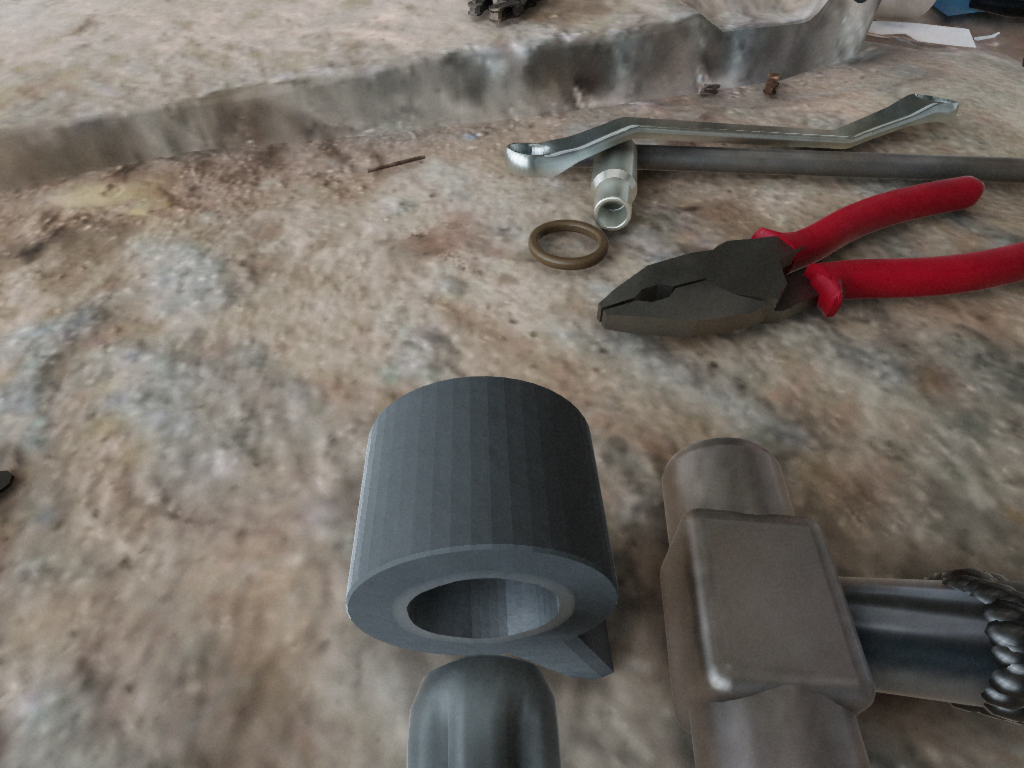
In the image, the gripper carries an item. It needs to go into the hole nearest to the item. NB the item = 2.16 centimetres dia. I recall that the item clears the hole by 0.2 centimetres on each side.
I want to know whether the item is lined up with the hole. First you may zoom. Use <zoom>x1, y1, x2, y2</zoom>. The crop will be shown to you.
<zoom>310, 440, 630, 760</zoom>
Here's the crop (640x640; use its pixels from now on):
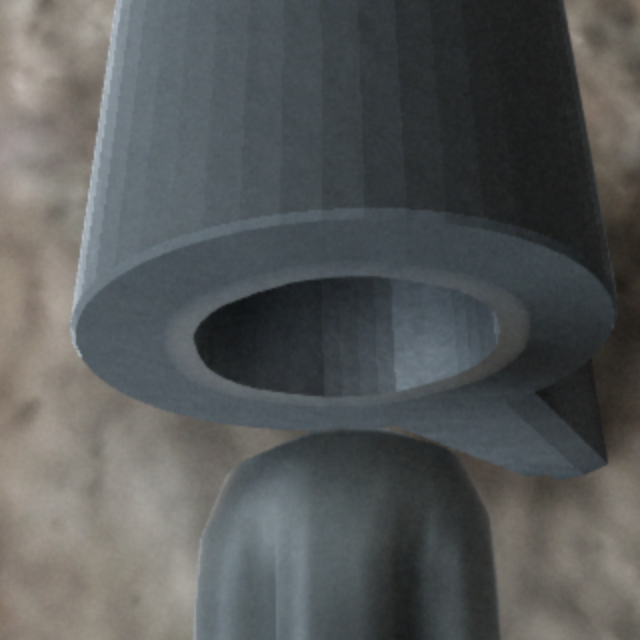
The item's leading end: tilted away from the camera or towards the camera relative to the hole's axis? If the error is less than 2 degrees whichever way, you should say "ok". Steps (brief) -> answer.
If it were straight, the item would be seen about 73° from end-on
It's seen about 72° from end-on
Its rear end leans 73 - 72 = 1° towards the camera, so its leading end points away from the camera
Answer: ok
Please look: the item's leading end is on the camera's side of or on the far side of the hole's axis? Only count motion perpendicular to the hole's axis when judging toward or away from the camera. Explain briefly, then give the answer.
Leading end at [344, 450], hole at [348, 342]
Gap along the axis ≈ 9.2 mm
Pushed straight in, it lands at [342, 330]
Its miss has a component of 12.3 px towards the camera
Scale that way ≈ 4.74 px/mm
Offset = 12.3 / 4.74 = 2.6 mm
Answer: Camera's side
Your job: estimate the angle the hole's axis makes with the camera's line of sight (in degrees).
69 degrees
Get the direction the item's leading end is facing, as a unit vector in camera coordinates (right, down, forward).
[-0.07, -0.72, 0.69]
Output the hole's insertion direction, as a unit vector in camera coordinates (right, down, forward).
[-0.05, -0.74, 0.67]
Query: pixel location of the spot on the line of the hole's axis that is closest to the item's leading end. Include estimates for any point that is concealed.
[350, 460]
